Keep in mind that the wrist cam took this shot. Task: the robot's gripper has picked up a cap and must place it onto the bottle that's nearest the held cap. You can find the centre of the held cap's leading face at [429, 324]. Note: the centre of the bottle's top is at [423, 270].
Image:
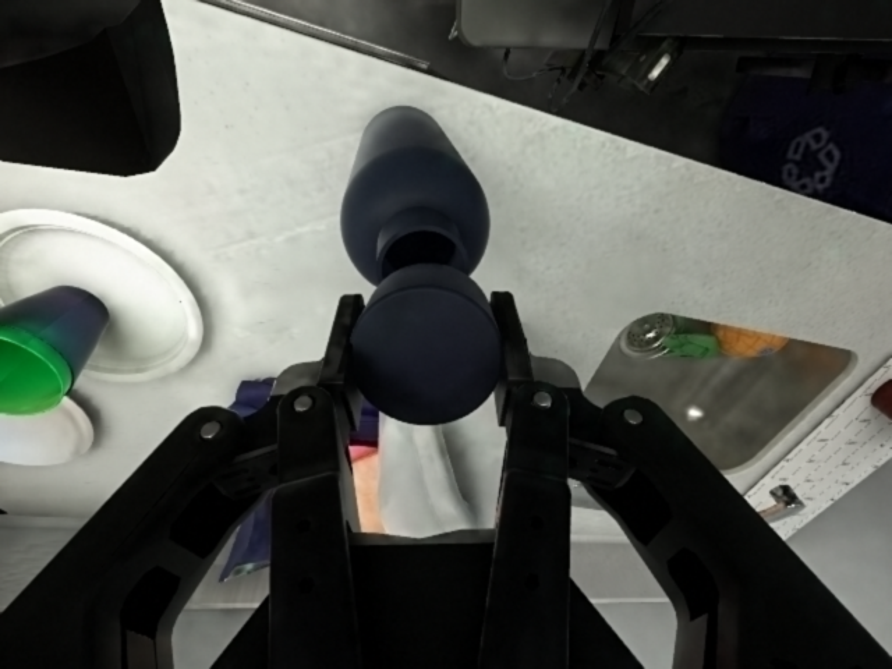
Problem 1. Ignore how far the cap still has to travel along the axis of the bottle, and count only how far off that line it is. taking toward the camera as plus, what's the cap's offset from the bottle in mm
-5.0 mm

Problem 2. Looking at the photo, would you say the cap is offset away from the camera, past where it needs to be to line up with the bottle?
Yes

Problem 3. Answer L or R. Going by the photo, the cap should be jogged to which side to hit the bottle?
R

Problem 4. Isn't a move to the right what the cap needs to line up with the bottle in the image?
Yes

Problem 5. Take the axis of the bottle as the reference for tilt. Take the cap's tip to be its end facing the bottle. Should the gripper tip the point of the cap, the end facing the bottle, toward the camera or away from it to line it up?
Toward the camera

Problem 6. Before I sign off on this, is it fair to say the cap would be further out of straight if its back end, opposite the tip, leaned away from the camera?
No

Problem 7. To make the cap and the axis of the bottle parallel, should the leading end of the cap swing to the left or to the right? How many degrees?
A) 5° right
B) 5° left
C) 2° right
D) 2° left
B

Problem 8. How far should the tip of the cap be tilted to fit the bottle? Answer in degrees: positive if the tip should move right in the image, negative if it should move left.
-5°

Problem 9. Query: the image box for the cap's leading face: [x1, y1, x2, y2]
[365, 262, 491, 380]

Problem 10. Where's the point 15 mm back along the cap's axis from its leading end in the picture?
[427, 342]

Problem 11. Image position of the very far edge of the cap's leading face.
[436, 380]

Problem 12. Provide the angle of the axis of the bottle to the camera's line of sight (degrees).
26°

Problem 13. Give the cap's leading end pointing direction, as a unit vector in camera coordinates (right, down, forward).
[-0.01, -0.38, 0.93]

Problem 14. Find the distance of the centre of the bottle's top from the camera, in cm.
15.9 cm

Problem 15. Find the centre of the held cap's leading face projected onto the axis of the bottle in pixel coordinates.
[430, 311]

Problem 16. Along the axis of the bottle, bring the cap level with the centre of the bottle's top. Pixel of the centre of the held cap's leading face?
[422, 282]
